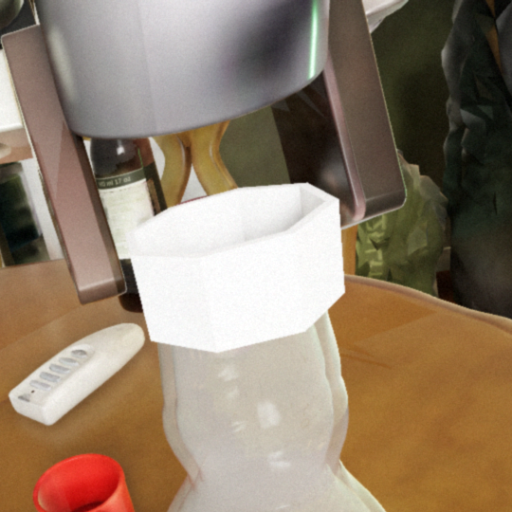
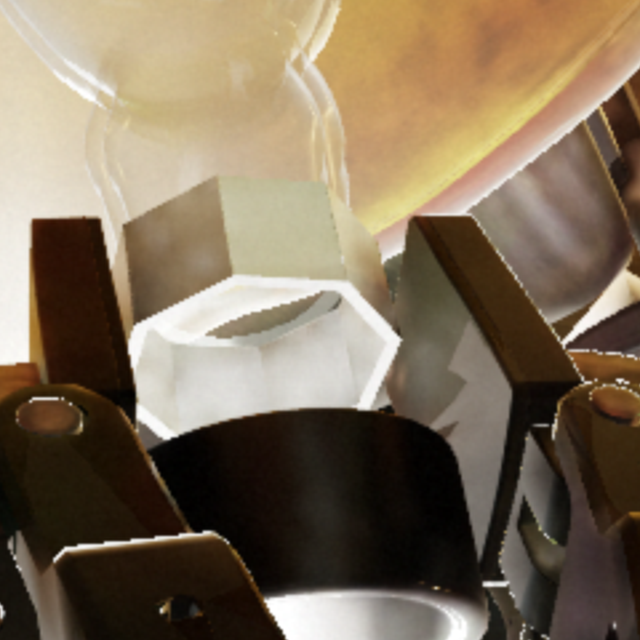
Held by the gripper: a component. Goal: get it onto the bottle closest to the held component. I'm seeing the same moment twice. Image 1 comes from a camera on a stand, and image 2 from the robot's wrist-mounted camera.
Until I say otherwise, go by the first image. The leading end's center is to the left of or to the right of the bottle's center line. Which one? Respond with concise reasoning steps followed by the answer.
Leading end at (187, 92), bottle at (222, 217)
Gap along the axis ≈ 17.4 mm
Pushed straight on, it lands at (209, 214)
Its miss has a component of 12.5 px to the left
Scale that way ≈ 7.07 px/mm
Offset = 12.5 / 7.07 = 1.8 mm
So: Left
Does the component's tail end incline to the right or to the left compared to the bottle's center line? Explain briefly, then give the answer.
Leading end at (187, 92)
10 mm back along its center line: (178, 9)
If it were straight, that would be at (173, 10)
The difference has a component of 5.0 px to the right
At about 8.25 px/mm, that's 5.0 / 8.25 = 0.6 mm
Its tail end leans asin(0.6 / 10) = 3° that way, so its leading end points to the left
So: Right
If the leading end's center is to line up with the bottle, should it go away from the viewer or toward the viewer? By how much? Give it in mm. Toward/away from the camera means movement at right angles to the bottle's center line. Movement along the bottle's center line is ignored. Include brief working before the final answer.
The first image: leading end at (187, 92), bottle at (222, 217)
The second image: leading end at (276, 489), bottle at (257, 368)
Let g be the gap along the axis, d the offset away from the first image's camera, and s the offset to the right in the first image
s ≈ -1.8 mm
In the first image it looks 17.6 mm out along the axis: 0.96 g + 0.28 d = 17.6
In the second image it looks 11.6 mm out along the axis: 0.79 g - 0.54 d + 0.29 s = 11.6
Solving: g = 17.4 mm, d = 3.1 mm
So: 3.1 mm toward
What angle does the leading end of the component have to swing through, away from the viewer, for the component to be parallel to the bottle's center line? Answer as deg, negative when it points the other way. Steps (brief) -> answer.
If it were straight, the component would be seen about 85° from end-on
It's seen about 76° from end-on
Its tail end leans 85 - 76 = 9° toward the viewer, so its leading end points away from the viewer
So: -9
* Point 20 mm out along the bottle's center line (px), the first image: (198, 69)
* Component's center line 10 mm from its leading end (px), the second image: (288, 587)
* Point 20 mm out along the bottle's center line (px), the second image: (283, 531)
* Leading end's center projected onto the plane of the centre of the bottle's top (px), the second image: (253, 347)
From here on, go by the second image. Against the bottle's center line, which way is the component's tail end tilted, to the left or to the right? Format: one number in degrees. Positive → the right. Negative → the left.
-1
